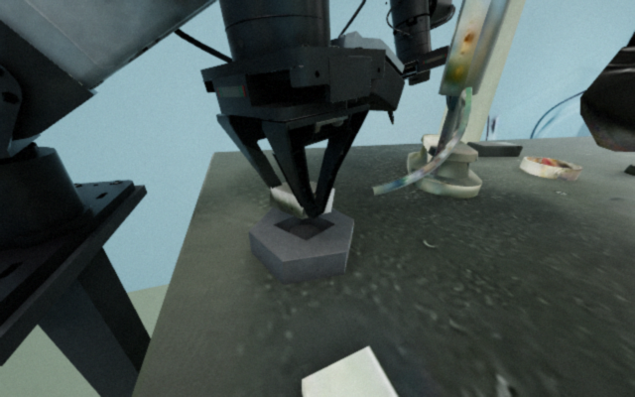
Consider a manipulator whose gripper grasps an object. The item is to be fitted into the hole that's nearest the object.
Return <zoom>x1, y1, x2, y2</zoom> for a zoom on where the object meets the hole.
<zoom>250, 150, 380, 280</zoom>
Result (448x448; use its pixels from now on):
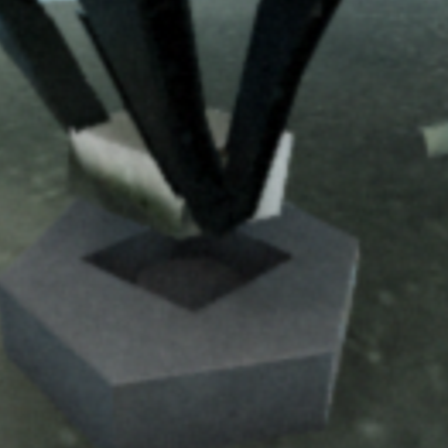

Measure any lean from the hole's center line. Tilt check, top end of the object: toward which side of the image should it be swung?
Left

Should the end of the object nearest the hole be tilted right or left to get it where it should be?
right

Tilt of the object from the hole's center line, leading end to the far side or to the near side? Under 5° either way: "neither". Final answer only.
Near side

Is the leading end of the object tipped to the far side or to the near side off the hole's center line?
Near side

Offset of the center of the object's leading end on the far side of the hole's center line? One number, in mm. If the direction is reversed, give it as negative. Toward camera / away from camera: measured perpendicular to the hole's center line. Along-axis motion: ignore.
-6.1

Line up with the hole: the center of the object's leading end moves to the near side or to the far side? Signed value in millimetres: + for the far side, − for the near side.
6.1

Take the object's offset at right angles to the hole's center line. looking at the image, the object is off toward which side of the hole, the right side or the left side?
the left side

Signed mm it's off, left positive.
3.5 mm

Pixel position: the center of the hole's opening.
[188, 257]

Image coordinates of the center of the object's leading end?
[174, 203]

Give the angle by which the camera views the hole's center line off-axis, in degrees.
56

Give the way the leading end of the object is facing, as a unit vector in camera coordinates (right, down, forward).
[-0.14, 0.94, 0.30]

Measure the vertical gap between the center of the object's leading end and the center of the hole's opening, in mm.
19.5

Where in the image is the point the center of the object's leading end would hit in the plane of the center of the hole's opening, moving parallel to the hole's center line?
[174, 271]
